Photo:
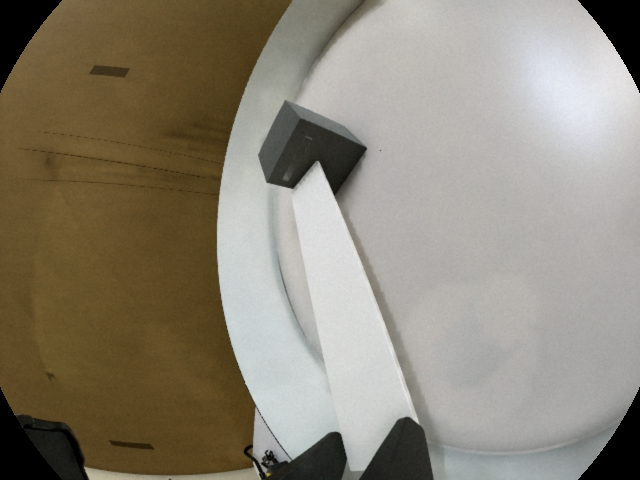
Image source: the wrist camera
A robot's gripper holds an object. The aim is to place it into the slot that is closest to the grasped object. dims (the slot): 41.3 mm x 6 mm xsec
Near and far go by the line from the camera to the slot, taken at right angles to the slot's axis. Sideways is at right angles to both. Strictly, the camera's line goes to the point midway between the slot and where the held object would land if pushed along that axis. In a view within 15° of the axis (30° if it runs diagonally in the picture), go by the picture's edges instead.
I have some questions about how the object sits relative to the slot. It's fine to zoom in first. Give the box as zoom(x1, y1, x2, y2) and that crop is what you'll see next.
zoom(210, 90, 480, 360)
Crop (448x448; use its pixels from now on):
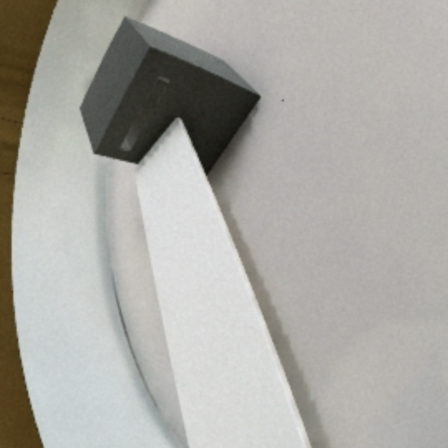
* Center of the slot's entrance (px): (143, 115)
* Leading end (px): (156, 144)
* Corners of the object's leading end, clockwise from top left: (176, 116), (181, 119), (138, 170), (133, 168)
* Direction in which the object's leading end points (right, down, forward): [-0.19, -0.69, 0.70]
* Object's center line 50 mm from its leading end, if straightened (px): (190, 206)
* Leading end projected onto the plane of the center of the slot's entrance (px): (156, 143)

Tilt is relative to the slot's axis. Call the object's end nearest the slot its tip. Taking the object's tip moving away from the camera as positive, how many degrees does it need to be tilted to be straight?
-9°

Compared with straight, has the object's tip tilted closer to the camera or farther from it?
Farther from the camera.

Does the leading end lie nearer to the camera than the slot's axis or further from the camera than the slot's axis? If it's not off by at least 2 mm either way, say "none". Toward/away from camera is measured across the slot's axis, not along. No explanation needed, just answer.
Further

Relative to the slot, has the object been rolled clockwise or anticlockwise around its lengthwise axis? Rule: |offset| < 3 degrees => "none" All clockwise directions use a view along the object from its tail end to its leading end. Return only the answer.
Clockwise

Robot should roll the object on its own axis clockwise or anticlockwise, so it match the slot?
anticlockwise
